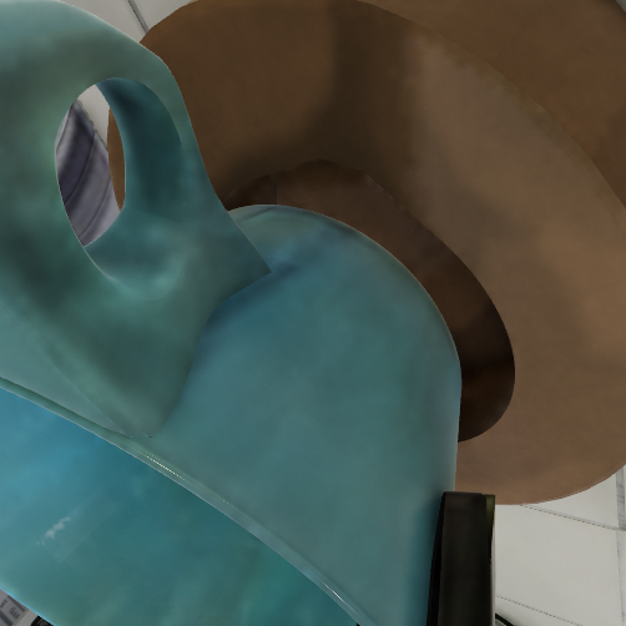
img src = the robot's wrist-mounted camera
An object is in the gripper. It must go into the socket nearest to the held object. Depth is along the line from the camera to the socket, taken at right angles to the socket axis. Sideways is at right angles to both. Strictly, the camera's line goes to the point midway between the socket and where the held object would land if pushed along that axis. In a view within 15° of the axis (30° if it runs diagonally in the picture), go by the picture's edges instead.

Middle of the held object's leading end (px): (317, 349)
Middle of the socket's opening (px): (350, 335)
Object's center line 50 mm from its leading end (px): (184, 523)
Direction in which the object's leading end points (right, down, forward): [0.39, -0.67, 0.63]
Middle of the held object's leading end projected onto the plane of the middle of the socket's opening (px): (344, 314)
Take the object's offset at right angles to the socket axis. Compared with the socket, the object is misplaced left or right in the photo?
Left
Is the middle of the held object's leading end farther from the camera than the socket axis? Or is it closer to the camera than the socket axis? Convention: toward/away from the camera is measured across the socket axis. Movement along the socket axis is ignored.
Closer
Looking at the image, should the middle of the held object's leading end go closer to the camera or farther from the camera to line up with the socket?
Farther
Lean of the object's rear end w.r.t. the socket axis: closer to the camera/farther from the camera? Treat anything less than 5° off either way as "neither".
Closer
